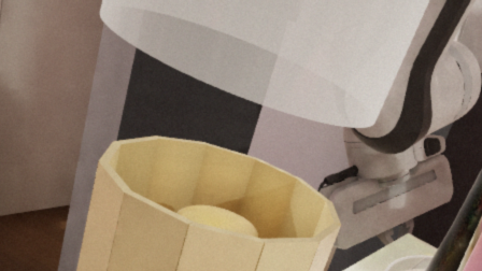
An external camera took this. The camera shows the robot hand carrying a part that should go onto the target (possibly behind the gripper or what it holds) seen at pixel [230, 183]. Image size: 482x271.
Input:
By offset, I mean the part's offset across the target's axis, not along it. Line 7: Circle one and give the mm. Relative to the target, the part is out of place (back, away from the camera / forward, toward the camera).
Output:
Back, away from the camera, 5.8 mm
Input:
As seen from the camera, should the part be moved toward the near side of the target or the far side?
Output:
near
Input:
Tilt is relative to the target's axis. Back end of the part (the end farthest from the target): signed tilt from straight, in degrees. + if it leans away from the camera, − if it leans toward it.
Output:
-2°
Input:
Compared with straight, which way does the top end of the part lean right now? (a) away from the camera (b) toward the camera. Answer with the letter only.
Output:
b
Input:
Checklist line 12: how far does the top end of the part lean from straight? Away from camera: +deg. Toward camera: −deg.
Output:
-2°
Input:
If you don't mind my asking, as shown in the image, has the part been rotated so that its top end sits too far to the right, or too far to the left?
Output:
Its top end sits 3° too far to the right.
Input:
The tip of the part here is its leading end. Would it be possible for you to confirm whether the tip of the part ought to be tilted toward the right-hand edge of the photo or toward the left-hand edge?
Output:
It ought to be tilted toward the right-hand edge.
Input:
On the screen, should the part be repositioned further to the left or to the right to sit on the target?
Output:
It should be repositioned further to the right.
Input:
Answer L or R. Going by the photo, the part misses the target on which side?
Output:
L
